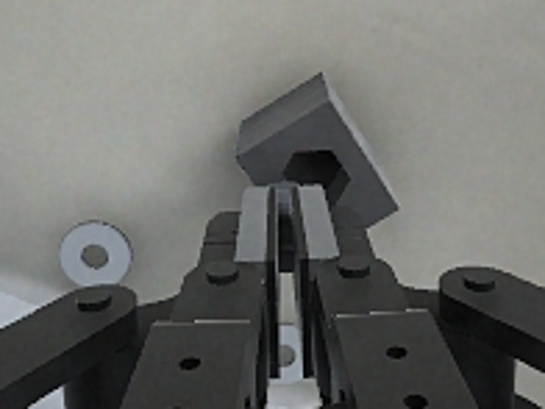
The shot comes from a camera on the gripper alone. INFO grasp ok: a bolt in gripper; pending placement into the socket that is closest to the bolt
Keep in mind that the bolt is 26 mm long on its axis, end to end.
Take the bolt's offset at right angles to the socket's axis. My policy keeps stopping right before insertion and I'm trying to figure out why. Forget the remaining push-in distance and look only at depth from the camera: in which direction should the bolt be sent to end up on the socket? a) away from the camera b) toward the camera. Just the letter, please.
b
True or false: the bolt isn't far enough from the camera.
False
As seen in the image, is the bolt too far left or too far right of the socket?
Too far left
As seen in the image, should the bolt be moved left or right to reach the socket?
Right
